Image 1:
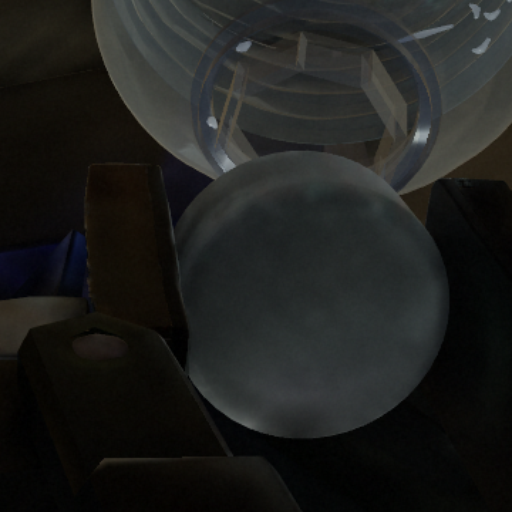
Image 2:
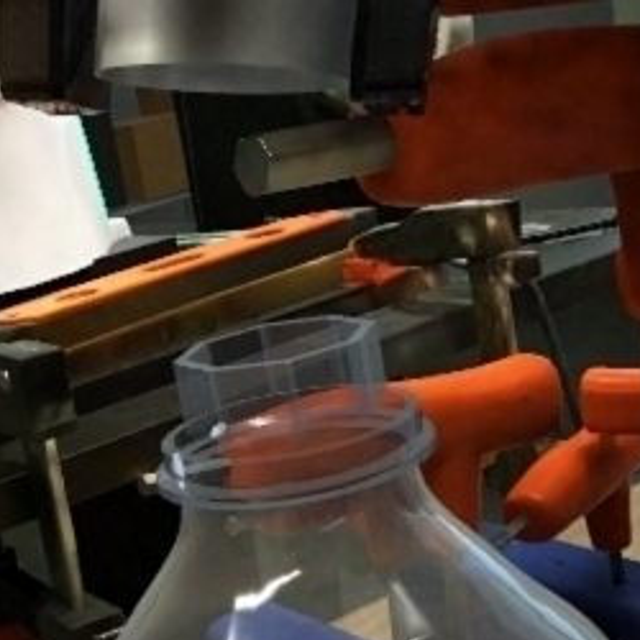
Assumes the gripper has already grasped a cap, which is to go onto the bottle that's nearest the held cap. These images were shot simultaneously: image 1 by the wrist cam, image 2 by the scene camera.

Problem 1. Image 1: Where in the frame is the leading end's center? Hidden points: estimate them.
[291, 275]

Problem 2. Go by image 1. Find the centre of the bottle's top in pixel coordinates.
[308, 144]

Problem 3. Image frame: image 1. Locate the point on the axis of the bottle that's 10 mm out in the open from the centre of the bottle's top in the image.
[304, 189]

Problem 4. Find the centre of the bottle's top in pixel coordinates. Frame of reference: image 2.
[273, 341]

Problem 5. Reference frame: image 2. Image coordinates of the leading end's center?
[222, 79]

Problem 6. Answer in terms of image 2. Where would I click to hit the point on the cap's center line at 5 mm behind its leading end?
[224, 29]

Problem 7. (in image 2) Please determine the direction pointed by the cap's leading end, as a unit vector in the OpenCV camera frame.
[-0.04, 0.99, 0.13]

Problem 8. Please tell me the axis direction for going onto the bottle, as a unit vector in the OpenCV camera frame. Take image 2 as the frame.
[0.20, 0.95, 0.25]

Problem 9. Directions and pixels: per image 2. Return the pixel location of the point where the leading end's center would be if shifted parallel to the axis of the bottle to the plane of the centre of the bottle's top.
[269, 341]

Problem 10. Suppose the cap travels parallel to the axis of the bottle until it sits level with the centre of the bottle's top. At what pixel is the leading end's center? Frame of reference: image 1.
[304, 140]

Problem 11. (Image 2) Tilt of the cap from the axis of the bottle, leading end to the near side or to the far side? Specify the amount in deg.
Near side, 8.7 deg

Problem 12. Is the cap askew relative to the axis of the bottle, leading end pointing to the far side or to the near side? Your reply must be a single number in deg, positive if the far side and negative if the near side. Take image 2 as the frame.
-8.7

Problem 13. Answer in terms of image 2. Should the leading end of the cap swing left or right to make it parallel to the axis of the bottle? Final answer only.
Right

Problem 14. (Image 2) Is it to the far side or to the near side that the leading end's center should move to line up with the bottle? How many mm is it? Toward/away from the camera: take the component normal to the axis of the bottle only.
Near side, 1 mm

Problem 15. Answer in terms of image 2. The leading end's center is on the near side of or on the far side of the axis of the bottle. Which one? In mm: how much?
Far side, 1 mm
